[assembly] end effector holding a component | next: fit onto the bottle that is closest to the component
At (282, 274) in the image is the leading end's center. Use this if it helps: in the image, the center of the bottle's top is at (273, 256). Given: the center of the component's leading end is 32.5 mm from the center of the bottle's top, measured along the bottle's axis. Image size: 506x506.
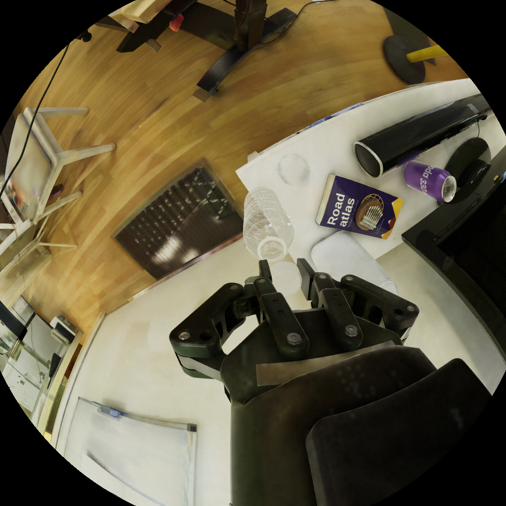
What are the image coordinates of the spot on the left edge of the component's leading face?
(266, 278)

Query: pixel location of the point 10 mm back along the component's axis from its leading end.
(284, 282)

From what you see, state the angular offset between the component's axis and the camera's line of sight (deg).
40°

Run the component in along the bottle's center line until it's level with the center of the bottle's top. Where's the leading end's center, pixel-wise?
(278, 254)

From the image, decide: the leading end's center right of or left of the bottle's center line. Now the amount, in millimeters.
right, 5 mm

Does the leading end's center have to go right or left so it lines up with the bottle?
left

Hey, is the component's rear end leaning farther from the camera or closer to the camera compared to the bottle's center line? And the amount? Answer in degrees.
0°

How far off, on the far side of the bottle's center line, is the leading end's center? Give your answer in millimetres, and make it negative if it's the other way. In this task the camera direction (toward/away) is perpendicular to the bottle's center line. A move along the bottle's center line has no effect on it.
-1
